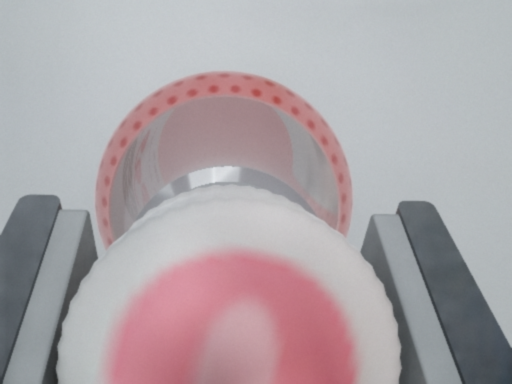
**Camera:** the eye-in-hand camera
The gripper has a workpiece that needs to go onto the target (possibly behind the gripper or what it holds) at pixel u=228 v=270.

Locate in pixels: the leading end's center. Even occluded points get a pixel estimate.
(228, 313)
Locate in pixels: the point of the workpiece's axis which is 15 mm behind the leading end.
(233, 362)
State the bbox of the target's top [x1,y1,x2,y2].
[122, 166, 331, 367]
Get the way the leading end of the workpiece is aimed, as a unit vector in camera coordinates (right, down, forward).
[-0.08, -0.06, 0.99]
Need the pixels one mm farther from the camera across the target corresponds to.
6.6
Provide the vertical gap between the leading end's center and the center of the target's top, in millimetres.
16 mm
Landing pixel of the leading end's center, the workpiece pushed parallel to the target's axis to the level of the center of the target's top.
(226, 271)
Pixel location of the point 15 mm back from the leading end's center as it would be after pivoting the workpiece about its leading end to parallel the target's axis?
(230, 379)
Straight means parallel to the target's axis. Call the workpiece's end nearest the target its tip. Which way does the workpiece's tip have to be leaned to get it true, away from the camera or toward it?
Toward
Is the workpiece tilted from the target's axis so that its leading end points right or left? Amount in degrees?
Left, 1 degree
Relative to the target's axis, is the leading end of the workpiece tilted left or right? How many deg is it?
Left, 1 degree
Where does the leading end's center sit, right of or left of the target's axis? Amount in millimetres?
0 mm
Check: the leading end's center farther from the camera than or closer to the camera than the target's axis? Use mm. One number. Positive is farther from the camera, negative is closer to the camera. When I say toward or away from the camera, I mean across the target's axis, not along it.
0
